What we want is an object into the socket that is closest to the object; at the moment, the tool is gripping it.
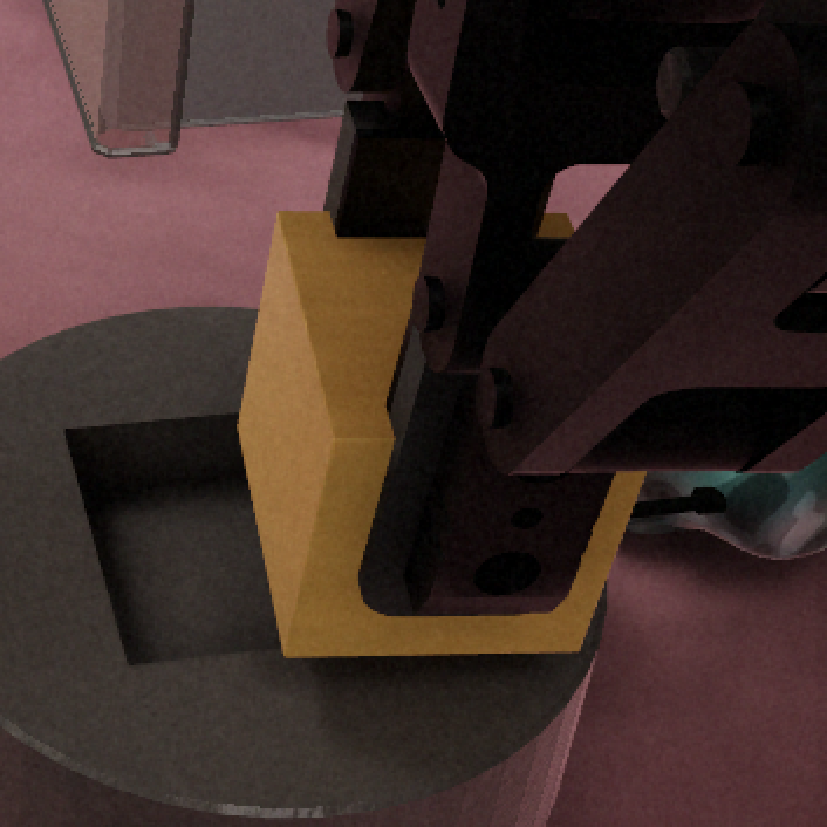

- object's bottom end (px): [400, 534]
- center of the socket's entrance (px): [247, 523]
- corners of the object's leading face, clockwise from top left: [236, 426], [503, 424], [580, 653], [283, 659]
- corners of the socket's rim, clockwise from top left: [63, 429], [350, 401], [450, 628], [128, 665]
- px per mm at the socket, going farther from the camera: 5.8
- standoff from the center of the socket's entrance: 11.2 mm
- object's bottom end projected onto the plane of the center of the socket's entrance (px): [387, 603]
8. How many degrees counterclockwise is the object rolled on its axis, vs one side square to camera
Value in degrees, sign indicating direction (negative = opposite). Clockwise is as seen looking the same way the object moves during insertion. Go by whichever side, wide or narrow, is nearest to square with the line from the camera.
23
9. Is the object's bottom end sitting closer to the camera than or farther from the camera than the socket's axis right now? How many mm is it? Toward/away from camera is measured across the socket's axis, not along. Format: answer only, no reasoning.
closer, 9.2 mm
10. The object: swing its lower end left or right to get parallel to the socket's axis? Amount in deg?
right, 3 deg
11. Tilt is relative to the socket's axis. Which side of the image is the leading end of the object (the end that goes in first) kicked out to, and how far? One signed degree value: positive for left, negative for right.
3°
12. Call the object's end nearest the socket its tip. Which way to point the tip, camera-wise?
Toward the camera.
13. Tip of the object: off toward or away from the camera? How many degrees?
Away, 3°
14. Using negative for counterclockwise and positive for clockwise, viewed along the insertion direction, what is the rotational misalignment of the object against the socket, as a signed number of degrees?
+6°
